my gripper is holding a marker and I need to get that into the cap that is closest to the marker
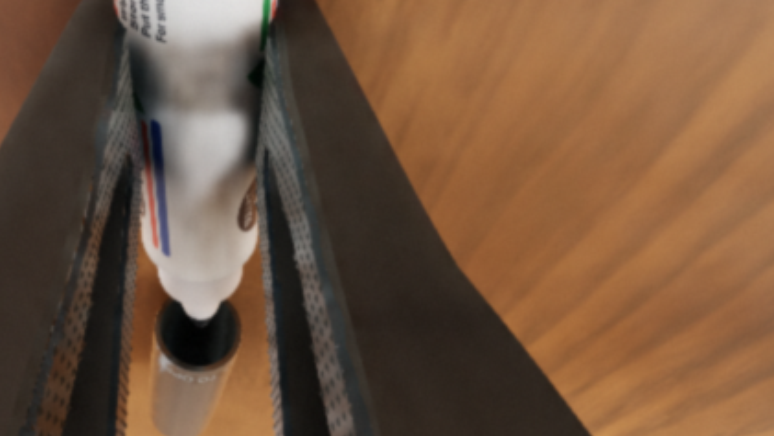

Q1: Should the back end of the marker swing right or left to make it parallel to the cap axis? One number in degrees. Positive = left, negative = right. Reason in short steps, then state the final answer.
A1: Leading end at [201, 321]
50 mm back along its center line: [198, 122]
If it were straight, that would be at [245, 128]
The difference has a component of 47.3 px left
At about 8.66 px/mm, that's 47.3 / 8.66 = 5.5 mm
Its back end leans asin(5.5 / 50) = 6° that way, so its leading end points right
Answer: -6
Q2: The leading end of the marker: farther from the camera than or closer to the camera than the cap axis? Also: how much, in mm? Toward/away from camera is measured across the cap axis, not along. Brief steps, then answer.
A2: Leading end at [201, 321], cap at [198, 328]
Gap along the axis ≈ 5.9 mm
Pushed straight in, it lands at [197, 336]
Its miss has a component of 8.6 px closer to the camera
Scale that way ≈ 5.49 px/mm
Offset = 8.6 / 5.49 = 1.6 mm
Answer: 1.6 mm closer
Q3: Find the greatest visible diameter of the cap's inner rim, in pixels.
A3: 77
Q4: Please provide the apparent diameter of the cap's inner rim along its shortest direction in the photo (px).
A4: 73
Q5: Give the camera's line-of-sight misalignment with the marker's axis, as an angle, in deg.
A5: 26
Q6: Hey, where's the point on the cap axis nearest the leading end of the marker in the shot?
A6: [202, 312]
